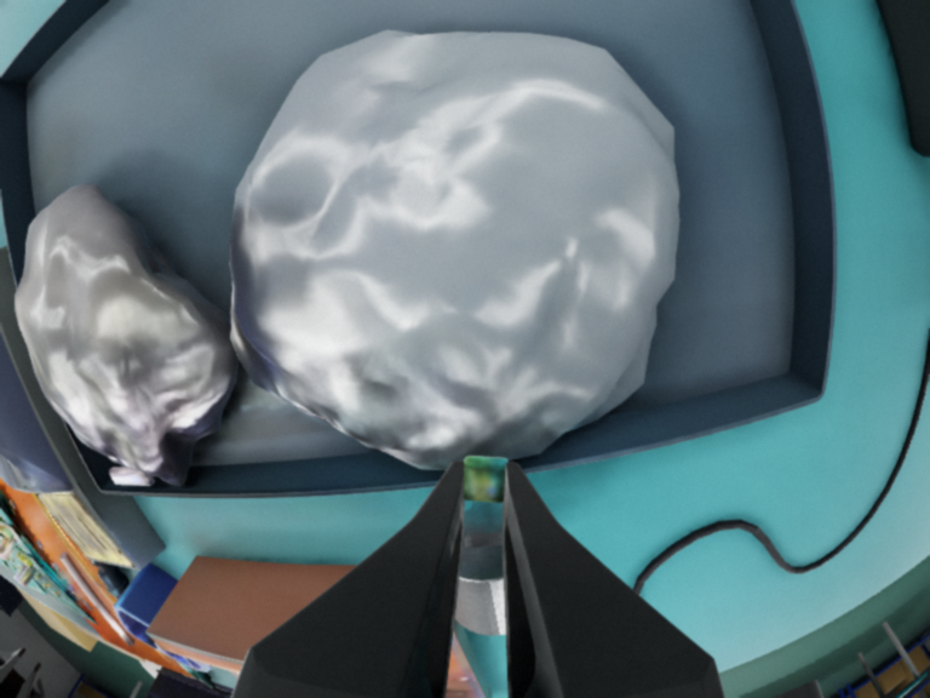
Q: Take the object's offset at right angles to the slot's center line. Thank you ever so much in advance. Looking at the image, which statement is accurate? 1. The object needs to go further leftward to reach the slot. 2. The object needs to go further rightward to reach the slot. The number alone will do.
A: 1
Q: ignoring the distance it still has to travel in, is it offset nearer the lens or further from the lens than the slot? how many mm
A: nearer the lens, 4.1 mm
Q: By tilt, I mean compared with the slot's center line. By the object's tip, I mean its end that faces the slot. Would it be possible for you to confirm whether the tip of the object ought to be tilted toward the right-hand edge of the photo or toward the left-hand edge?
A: It ought to be tilted toward the right-hand edge.
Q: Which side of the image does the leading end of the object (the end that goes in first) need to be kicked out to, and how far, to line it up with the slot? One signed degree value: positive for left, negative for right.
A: -11°
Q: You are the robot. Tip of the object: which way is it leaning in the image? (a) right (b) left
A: b
